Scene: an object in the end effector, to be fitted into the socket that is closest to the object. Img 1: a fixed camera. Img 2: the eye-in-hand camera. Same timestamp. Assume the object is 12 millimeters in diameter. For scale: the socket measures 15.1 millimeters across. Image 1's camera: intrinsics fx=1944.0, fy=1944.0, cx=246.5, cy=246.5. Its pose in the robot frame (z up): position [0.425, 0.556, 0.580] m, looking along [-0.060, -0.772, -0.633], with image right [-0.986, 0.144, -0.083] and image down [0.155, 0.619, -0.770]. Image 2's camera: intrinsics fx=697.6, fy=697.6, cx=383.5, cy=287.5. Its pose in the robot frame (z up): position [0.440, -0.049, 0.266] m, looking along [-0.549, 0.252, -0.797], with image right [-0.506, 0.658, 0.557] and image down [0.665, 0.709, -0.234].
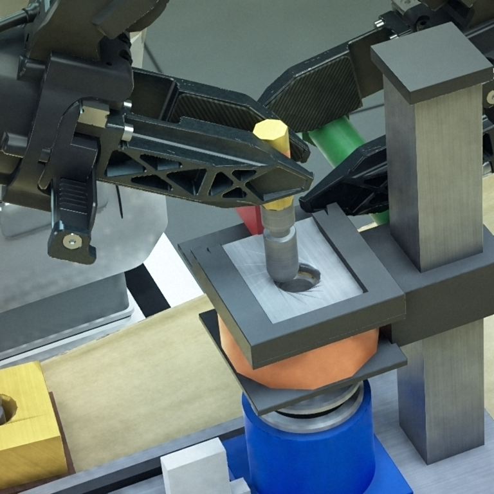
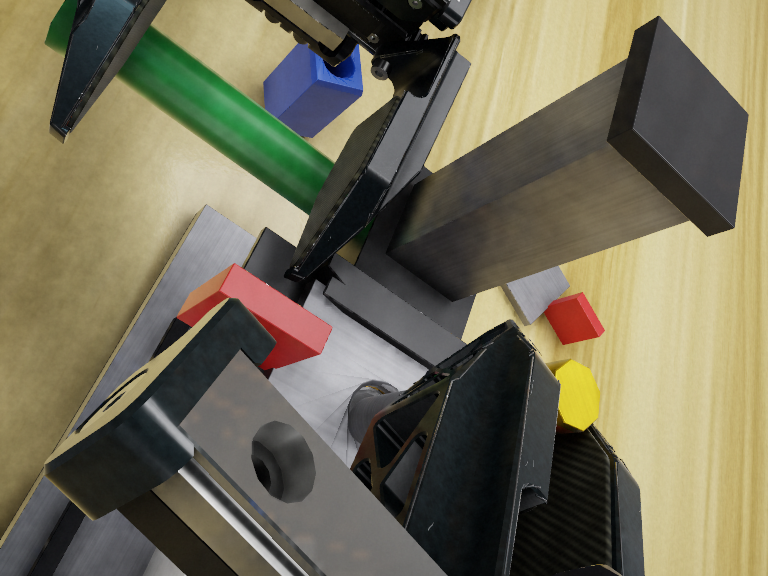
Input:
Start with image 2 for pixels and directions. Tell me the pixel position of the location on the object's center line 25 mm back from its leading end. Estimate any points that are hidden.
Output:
[428, 414]

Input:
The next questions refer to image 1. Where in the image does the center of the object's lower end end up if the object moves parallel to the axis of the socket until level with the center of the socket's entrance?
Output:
[283, 275]

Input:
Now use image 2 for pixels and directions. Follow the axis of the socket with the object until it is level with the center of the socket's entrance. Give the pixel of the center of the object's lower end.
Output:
[363, 423]

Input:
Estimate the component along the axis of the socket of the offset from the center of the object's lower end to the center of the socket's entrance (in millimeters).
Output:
0.9

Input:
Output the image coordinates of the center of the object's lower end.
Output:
[364, 423]

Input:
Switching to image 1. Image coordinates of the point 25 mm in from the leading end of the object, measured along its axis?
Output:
[278, 221]

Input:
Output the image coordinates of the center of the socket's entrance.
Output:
[296, 277]

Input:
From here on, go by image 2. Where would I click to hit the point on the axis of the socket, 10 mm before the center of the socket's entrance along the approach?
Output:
[401, 411]

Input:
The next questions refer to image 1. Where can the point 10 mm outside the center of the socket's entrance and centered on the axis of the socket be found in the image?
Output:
[294, 256]

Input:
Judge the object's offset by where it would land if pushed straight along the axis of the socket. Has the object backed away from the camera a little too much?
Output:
Yes

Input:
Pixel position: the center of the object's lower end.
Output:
[283, 273]

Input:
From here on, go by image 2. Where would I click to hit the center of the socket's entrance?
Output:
[378, 414]
